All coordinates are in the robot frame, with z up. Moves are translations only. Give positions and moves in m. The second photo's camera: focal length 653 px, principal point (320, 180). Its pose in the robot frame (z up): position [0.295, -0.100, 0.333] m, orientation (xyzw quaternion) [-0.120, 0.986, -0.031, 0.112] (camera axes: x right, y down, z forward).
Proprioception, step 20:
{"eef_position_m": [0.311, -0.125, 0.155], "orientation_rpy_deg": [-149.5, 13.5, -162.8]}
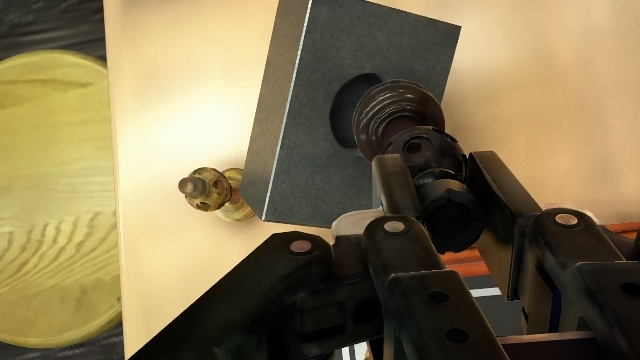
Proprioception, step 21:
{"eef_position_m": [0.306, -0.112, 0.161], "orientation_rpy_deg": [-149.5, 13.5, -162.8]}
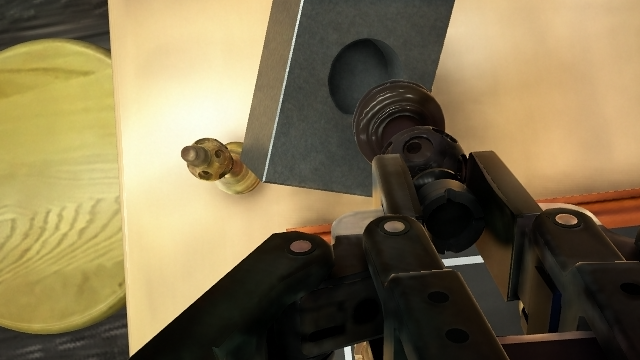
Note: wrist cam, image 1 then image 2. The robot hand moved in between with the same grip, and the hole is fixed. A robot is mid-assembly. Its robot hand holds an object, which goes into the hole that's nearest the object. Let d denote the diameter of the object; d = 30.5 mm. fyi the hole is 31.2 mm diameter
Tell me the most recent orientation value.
[-149.5, 13.5, -162.8]
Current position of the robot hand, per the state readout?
[0.306, -0.112, 0.161]
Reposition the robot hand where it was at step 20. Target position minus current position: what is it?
[0.005, -0.013, -0.006]
